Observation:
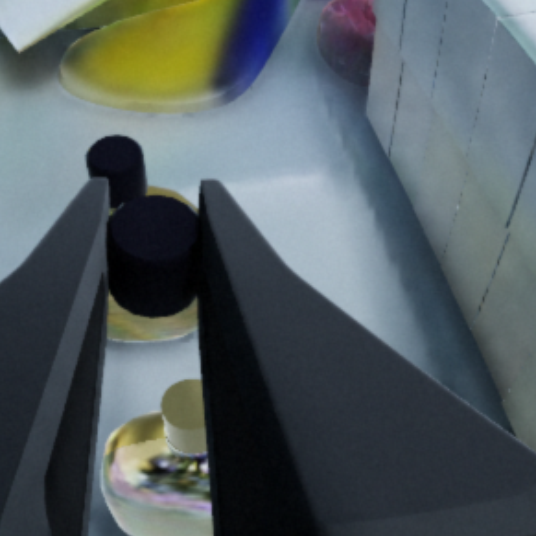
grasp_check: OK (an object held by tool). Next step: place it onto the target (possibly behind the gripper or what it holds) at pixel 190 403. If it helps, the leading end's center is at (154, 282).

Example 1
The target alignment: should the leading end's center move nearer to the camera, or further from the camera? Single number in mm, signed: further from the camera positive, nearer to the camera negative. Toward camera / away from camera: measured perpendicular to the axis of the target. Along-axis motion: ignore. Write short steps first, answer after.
Leading end at (154, 282), target at (190, 403)
Gap along the axis ≈ 33.2 mm
Pushed straight on, it lands at (171, 379)
Its miss has a component of 27.1 px further from the camera
Scale that way ≈ 4.37 px/mm
Offset = 27.1 / 4.37 = 6.2 mm
=> -6.2
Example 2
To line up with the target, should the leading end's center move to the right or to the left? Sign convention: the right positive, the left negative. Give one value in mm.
+2.9
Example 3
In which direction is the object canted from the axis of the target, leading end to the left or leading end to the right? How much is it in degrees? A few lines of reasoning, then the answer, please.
Leading end at (154, 282)
10 mm back along its center line: (154, 243)
If it were straight, that would be at (147, 243)
The difference has a component of 7.2 px to the right
At about 6.58 px/mm, that's 7.2 / 6.58 = 1.1 mm
Its top leans asin(1.1 / 10) = 6° that way, so its leading end points to the left
=> Left, 6 degrees
